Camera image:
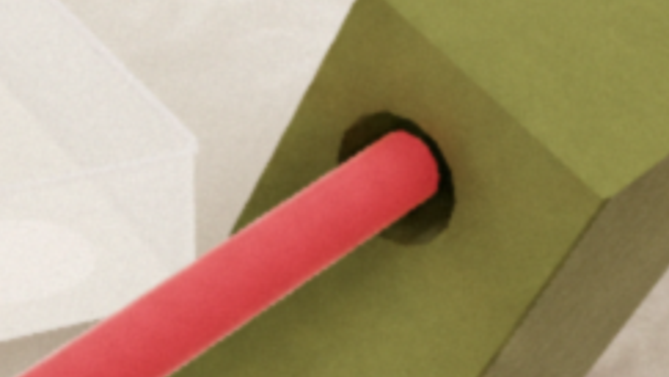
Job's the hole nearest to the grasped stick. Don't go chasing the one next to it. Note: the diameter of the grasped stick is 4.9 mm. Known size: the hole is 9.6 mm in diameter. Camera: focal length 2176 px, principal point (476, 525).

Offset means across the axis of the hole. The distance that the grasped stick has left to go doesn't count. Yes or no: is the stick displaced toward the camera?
Yes

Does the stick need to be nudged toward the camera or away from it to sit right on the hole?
Away from it

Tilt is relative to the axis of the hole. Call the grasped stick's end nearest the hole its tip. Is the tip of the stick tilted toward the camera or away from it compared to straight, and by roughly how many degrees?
Toward the camera, 10°

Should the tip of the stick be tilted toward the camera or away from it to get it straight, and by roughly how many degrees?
Away from the camera, 10°
